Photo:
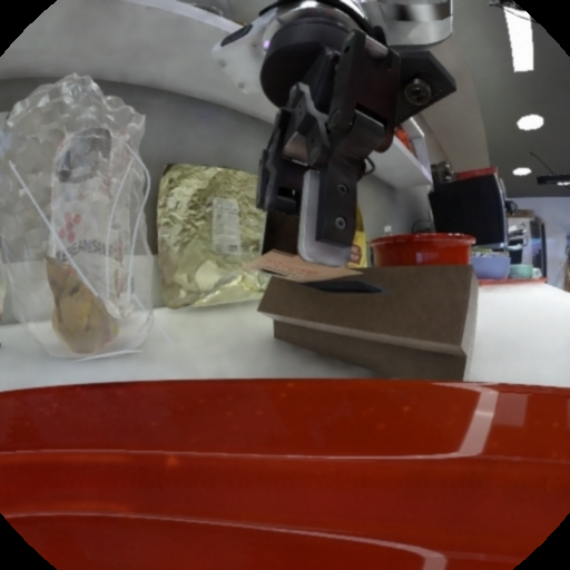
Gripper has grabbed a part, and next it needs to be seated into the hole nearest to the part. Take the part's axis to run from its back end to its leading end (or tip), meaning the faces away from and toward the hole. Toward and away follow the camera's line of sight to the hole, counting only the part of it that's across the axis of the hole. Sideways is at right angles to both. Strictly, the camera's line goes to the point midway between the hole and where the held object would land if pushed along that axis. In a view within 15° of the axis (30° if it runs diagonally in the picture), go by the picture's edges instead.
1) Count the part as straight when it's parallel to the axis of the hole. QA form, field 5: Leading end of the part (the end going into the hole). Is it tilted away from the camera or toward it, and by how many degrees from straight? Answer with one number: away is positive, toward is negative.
-8.4°
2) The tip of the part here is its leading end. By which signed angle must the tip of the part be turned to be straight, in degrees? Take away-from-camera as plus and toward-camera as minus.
+8.4°
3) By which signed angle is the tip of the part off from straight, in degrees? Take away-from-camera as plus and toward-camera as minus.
-8.4°
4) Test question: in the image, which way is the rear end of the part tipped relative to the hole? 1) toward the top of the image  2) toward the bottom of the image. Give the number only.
2
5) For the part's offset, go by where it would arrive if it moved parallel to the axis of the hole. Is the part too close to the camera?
Yes.
